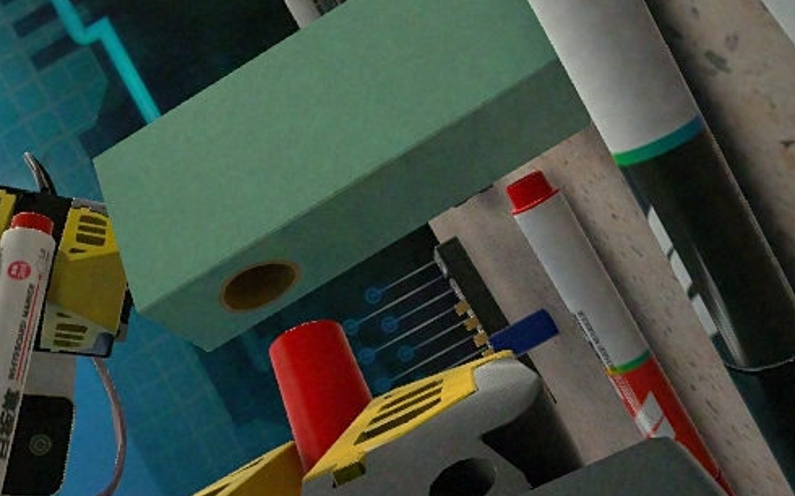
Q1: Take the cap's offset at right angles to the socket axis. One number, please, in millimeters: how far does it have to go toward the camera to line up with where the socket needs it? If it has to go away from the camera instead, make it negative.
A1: -9.0 mm
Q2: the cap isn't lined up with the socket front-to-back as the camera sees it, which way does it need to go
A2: back, away from the camera
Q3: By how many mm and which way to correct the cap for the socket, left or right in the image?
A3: 4.5 mm left
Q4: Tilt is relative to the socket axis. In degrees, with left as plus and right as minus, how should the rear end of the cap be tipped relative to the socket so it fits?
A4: -4°
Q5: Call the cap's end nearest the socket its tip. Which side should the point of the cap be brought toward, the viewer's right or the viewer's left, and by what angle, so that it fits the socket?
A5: The viewer's left, 4°
